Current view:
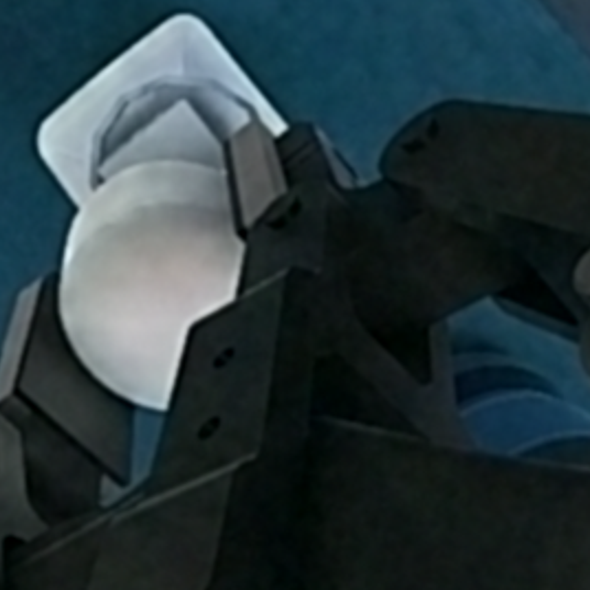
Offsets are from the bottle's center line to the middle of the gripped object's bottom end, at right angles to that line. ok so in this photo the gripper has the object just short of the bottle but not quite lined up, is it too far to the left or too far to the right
too far to the left

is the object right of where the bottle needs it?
no

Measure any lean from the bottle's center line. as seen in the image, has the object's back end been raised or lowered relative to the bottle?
it's been lowered.

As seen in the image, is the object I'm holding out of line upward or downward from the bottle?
downward
